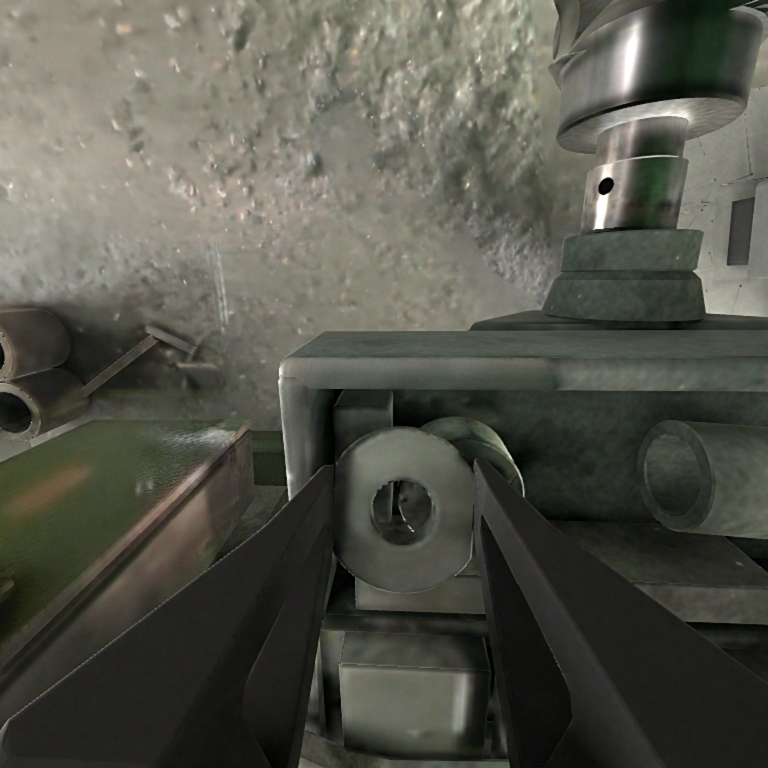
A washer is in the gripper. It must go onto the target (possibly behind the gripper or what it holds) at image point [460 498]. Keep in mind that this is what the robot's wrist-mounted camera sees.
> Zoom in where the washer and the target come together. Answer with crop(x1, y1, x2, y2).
crop(160, 300, 560, 700)
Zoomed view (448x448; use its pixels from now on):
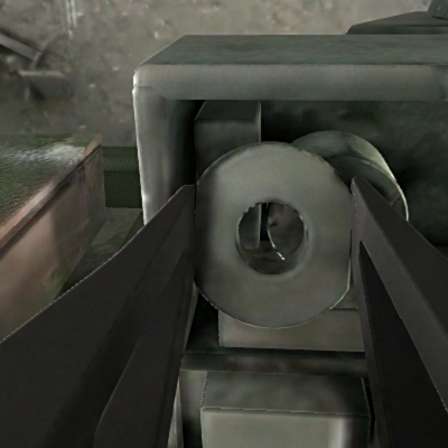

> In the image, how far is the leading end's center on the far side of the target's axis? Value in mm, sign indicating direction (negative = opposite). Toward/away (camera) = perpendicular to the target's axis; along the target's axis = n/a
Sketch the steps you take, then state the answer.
Leading end at (271, 228), target at (336, 221)
Gap along the axis ≈ 9.2 mm
Pushed straight on, it lands at (271, 209)
Its miss has a component of 17.4 px nearer to the camera
Scale that way ≈ 3.1 px/mm
Offset = 17.4 / 3.1 = 5.6 mm
Answer: -5.6

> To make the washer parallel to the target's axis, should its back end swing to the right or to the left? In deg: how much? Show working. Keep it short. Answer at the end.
Leading end at (271, 228)
10 mm back along its center line: (270, 241)
If it were straight, that would be at (270, 252)
The difference has a component of 1.4 px to the right
At about 4.12 px/mm, that's 1.4 / 4.12 = 0.3 mm
Its back end leans asin(0.3 / 10) = 2° that way, so its leading end points to the left
Answer: Left, 2°

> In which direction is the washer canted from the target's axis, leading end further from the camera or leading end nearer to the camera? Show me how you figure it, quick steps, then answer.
Leading end at (271, 228)
10 mm back along its center line: (270, 241)
If it were straight, that would be at (270, 252)
The difference has a component of 9.6 px nearer to the camera
At about 3.59 px/mm, that's 9.6 / 3.59 = 2.7 mm
Its back end leans asin(2.7 / 10) = 16° that way, so its leading end points further from the camera
Answer: Further

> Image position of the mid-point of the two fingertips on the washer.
(272, 199)

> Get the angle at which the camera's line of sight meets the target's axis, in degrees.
33°

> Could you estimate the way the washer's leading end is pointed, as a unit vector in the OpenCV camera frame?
[0.06, -0.01, 1.00]
